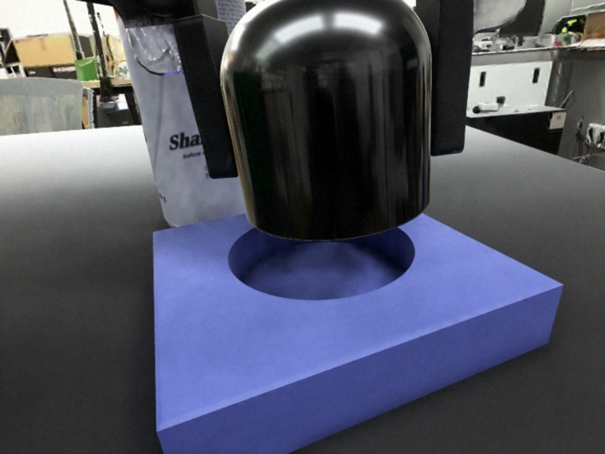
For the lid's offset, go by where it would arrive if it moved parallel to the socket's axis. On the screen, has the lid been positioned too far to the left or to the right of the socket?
It has been positioned too far to the right.
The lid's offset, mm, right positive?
5.2 mm
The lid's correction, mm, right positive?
-5.2 mm
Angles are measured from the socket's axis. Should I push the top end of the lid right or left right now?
Right
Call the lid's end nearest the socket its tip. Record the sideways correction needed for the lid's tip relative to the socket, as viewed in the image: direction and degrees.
Left, 3°
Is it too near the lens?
No
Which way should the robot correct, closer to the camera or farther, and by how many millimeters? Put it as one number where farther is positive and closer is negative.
-4.7 mm
